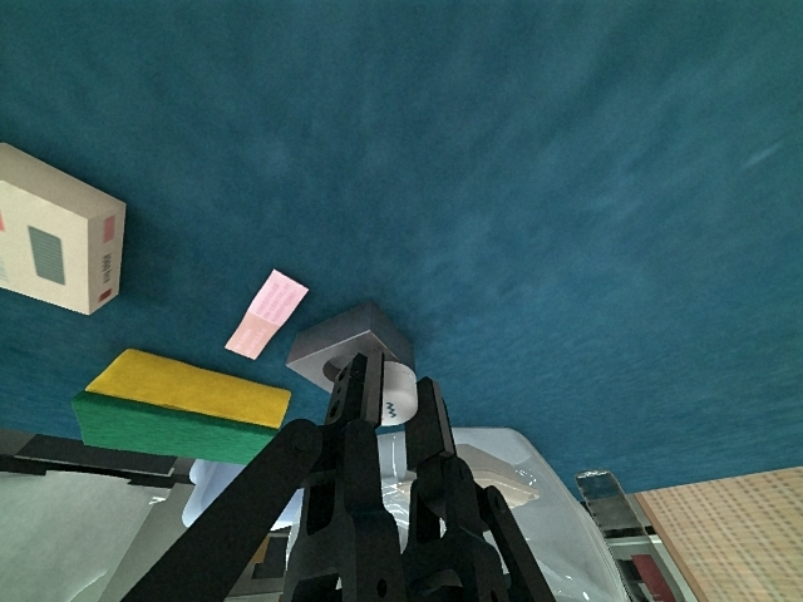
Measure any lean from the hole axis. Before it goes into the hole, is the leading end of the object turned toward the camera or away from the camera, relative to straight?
away
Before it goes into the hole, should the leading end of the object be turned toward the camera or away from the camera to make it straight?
toward
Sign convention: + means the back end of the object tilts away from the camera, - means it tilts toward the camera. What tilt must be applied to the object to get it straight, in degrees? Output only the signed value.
+7.0
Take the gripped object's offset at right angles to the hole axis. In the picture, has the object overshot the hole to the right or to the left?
It has overshot to the right.
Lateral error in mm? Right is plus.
18.5 mm
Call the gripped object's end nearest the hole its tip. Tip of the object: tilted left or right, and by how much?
Right by 2.2°
